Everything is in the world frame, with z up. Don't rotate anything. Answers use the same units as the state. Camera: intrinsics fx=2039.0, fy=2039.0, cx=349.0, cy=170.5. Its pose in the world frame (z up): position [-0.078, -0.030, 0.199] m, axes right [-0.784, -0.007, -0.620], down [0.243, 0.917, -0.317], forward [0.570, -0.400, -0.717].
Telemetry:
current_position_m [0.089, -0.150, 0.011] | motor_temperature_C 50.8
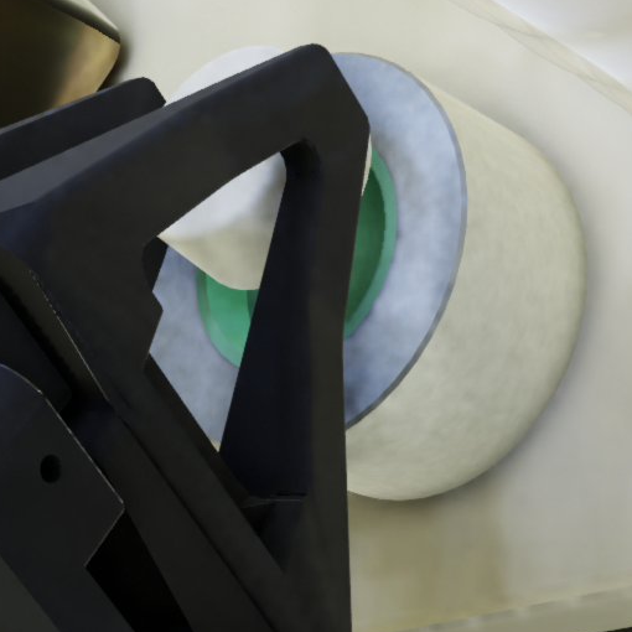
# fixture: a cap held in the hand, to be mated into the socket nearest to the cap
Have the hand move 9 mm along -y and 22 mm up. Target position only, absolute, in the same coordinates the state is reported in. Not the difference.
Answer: [0.089, -0.159, 0.033]
